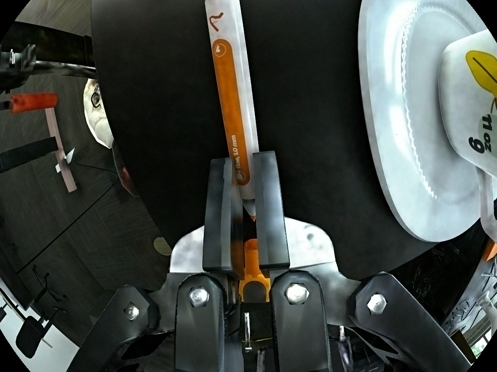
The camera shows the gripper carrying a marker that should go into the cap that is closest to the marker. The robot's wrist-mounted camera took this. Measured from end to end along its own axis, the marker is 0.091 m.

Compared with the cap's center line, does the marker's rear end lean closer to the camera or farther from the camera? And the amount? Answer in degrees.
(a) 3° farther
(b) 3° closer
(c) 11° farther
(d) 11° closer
d
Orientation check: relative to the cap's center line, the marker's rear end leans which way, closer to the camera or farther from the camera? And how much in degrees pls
Closer, 11°
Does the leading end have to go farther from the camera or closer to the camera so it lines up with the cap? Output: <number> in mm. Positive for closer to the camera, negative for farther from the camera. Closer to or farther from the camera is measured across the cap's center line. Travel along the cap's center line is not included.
-4
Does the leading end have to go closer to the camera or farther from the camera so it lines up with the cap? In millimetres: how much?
Farther, 4 mm
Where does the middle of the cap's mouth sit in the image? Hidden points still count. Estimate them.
[254, 244]
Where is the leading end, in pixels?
[254, 221]
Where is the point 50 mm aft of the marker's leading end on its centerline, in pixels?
[236, 103]
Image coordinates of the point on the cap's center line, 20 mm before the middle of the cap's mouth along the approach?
[253, 209]
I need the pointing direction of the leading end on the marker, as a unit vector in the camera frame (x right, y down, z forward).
[0.13, 0.84, 0.52]
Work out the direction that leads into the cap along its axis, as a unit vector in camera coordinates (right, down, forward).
[0.03, 0.94, 0.35]
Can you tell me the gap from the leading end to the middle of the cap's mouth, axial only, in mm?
16 mm
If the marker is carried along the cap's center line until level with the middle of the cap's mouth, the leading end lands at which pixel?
[254, 249]
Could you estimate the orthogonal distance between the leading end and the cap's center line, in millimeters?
4 mm
